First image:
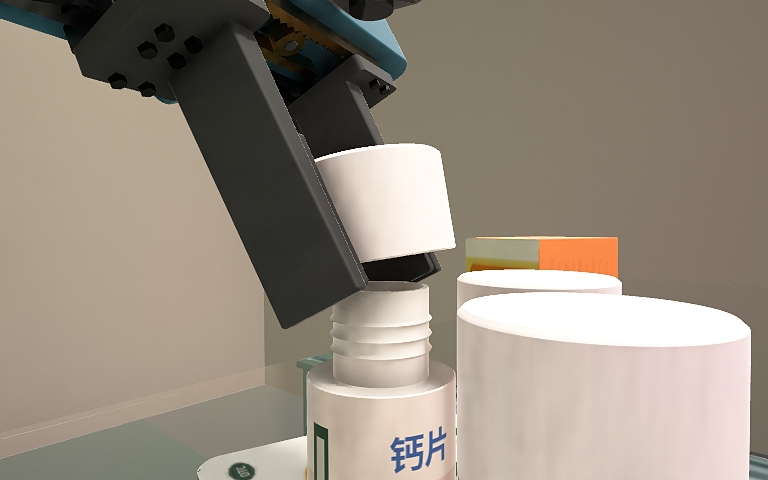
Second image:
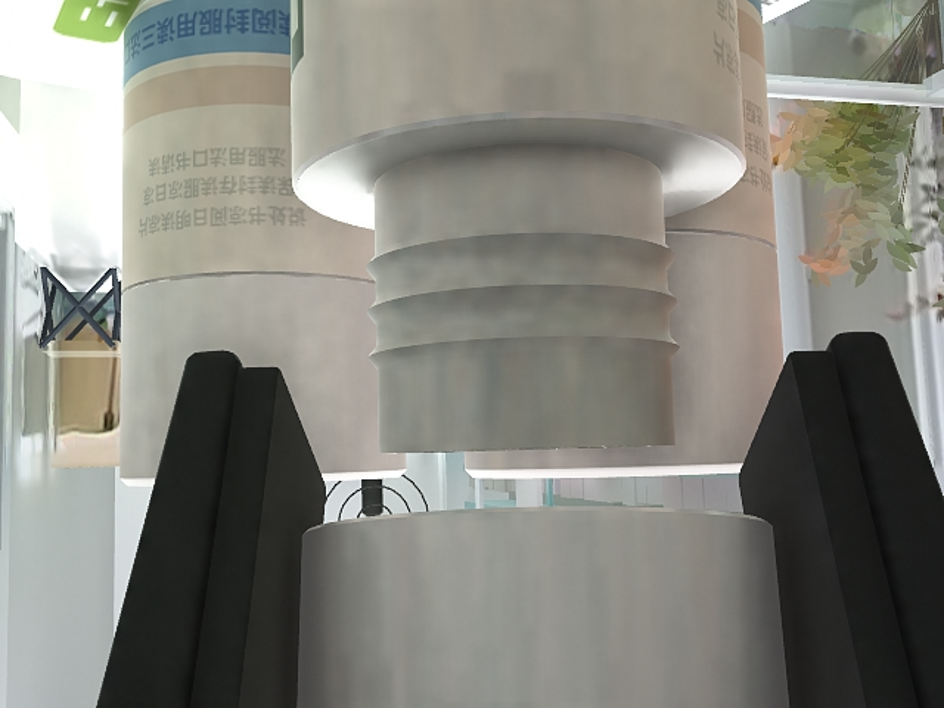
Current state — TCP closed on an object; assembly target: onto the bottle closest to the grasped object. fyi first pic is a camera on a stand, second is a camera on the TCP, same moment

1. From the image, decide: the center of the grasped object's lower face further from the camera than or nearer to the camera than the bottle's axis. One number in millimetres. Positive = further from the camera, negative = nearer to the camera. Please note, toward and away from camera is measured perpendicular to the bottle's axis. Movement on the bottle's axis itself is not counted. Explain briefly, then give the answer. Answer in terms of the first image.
The first image: leading end at [381, 259], bottle at [380, 285]
The second image: leading end at [534, 532], bottle at [526, 449]
Let g be the gap along the axis, d the offset away from the first image's camera, and s the offset to the right in the first image
s ≈ 0.4 mm
In the first image it looks 7.2 mm out along the axis: 0.99 g + 0.12 d = 7.2
In the second image it looks 0.4 mm across the axis (right is positive): 0.9 d + 0.44 s = 0.4
Solving: g = 7.2 mm, d = 0.2 mm
Final answer: 0.2
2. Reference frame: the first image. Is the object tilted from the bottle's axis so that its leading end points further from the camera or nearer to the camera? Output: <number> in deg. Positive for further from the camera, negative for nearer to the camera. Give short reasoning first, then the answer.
If it were straight, the object would be seen about 86° from end-on
It's seen about 90° from end-on
Its tail end leans 90 - 86 = 4° further from the camera, so its leading end points nearer to the camera
Final answer: -4
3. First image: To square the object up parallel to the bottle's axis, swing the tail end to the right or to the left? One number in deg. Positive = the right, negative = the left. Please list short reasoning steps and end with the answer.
Leading end at [381, 259]
20 mm back along its center line: [370, 187]
If it were straight, that would be at [381, 185]
The difference has a component of 11.0 px to the left
At about 3.67 px/mm, that's 11.0 / 3.67 = 3.0 mm
Its tail end leans asin(3.0 / 20) = 9° that way, so its leading end points to the right
Final answer: 9
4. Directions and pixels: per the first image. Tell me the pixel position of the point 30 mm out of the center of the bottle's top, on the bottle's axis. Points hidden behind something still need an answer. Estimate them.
[380, 175]
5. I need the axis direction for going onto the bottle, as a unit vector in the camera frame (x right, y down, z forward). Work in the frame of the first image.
[0.01, 1.00, 0.02]
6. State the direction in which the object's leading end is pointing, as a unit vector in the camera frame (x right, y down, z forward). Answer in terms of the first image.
[0.16, 0.99, -0.04]
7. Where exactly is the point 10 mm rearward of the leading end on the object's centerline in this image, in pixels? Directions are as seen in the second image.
[537, 650]
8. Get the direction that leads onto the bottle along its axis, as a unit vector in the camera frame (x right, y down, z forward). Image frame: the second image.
[-0.03, -0.99, 0.10]
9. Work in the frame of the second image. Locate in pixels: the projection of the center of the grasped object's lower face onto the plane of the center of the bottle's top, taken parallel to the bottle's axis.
[531, 449]
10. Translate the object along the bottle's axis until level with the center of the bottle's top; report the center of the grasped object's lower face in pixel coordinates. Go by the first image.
[382, 285]
